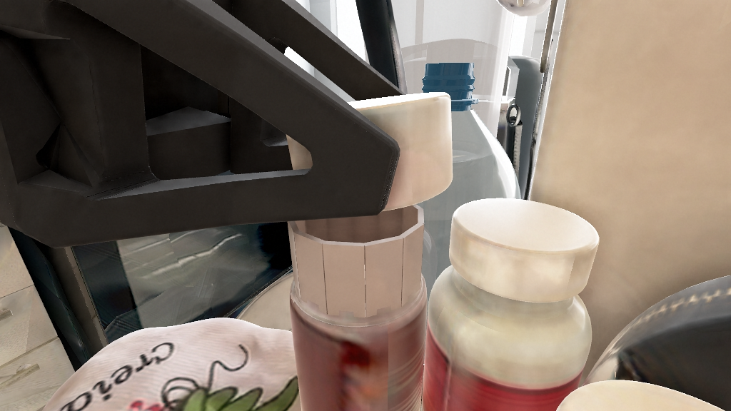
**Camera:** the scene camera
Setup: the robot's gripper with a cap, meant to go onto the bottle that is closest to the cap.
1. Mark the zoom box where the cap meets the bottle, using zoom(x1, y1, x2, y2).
zoom(230, 40, 490, 300)
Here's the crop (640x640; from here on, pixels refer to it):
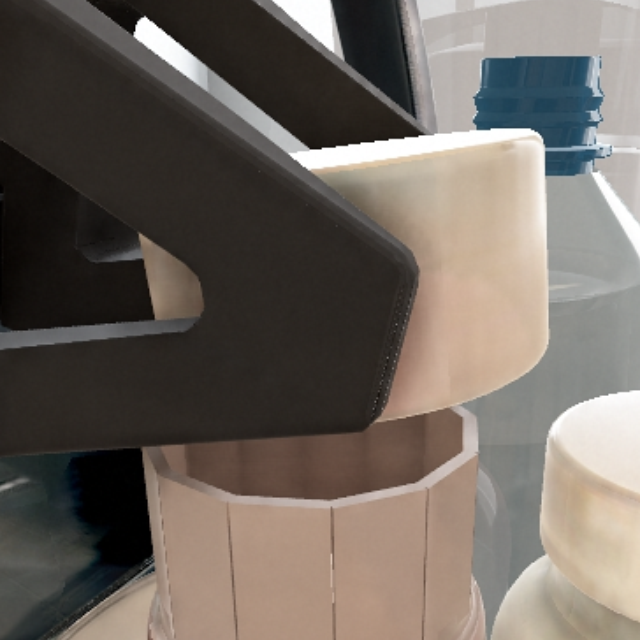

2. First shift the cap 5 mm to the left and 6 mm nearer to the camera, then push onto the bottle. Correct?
No. Swing the cap's top 6 degrees to the right and 3 degrees nearer to the camera, pivoting on its lower end. Then make that move, and guide it straight on.

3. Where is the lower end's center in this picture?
(356, 364)

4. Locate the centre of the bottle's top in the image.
(311, 426)

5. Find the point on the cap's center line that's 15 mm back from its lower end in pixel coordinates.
(340, 222)

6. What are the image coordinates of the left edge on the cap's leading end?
(173, 385)

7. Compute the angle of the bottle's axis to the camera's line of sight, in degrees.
67

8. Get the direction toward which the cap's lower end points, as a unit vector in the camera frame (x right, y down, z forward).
[0.12, 0.94, 0.33]

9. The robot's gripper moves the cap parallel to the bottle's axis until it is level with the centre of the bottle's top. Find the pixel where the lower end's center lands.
(356, 404)
